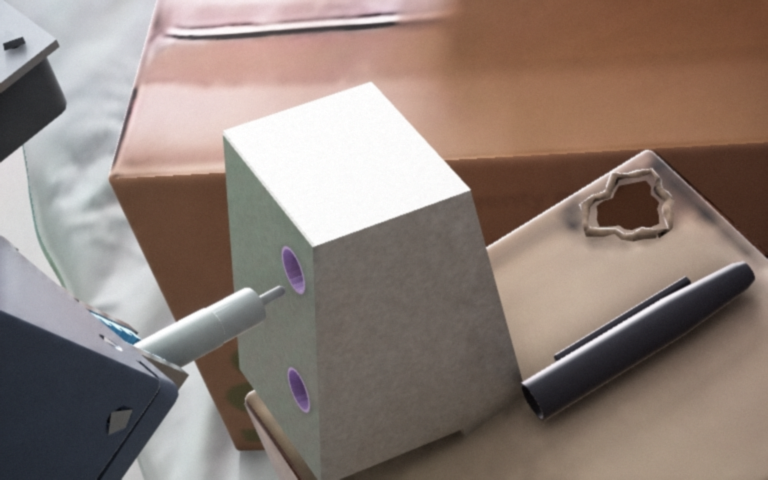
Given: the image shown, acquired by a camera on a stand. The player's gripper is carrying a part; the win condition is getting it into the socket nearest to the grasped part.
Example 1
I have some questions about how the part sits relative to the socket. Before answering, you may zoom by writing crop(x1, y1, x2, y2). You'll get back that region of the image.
crop(130, 170, 330, 370)
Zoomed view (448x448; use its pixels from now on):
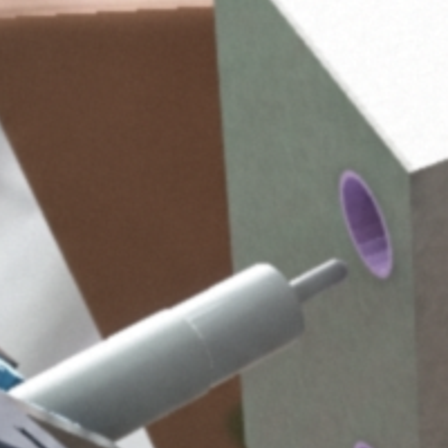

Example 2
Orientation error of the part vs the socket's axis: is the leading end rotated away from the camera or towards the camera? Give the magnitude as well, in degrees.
away, 14 degrees

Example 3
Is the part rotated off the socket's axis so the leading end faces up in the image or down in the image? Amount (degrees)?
up, 7 degrees

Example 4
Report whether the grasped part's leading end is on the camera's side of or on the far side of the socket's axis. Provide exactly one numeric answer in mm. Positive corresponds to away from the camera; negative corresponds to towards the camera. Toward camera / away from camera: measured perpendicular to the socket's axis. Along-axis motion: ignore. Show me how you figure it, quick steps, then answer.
Leading end at (345, 266), socket at (365, 224)
Gap along the axis ≈ 3.0 mm
Pushed straight in, it lands at (370, 257)
Its miss has a component of 6.6 px away from the camera
Scale that way ≈ 3.01 px/mm
Offset = 6.6 / 3.01 = 2.2 mm
Final answer: +2.2

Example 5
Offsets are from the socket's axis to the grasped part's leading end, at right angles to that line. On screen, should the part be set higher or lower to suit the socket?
higher

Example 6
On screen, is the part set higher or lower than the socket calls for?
lower
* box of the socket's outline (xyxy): [342, 176, 388, 271]
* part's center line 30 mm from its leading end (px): (122, 385)
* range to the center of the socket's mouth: 46.9 cm
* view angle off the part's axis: 58 degrees
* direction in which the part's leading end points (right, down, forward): [0.72, -0.39, 0.57]
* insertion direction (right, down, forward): [0.88, -0.32, 0.36]
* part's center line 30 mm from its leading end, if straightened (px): (83, 362)
